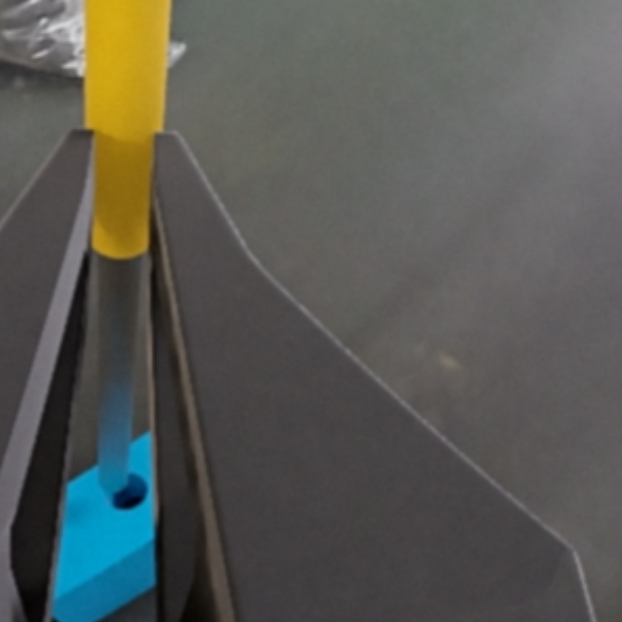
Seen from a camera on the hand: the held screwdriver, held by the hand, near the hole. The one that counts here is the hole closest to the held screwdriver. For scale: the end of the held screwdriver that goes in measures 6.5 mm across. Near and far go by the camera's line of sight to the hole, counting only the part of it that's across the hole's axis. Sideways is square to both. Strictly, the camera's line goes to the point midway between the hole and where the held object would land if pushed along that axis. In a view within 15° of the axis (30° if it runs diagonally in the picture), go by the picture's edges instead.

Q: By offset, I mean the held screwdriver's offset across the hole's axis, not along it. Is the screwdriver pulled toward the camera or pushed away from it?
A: pulled

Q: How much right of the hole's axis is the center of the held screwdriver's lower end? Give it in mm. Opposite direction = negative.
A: -1

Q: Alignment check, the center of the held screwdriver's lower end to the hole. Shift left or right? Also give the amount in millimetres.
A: Right, 1 mm

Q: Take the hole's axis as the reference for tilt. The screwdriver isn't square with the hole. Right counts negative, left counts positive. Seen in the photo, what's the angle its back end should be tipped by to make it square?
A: 12°

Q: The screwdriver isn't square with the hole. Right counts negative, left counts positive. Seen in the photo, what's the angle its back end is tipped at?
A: -12°

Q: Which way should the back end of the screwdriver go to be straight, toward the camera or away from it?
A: Away from the camera, by 7°.

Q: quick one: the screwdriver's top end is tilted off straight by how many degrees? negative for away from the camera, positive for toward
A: +7°

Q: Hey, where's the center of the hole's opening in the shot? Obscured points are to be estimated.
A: (125, 491)

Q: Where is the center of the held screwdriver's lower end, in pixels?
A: (112, 481)

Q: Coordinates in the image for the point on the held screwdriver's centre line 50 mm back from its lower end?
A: (116, 379)

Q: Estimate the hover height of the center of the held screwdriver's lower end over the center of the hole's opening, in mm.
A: 12 mm

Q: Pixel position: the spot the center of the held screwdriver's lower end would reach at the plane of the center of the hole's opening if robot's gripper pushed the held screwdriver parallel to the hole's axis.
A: (124, 499)
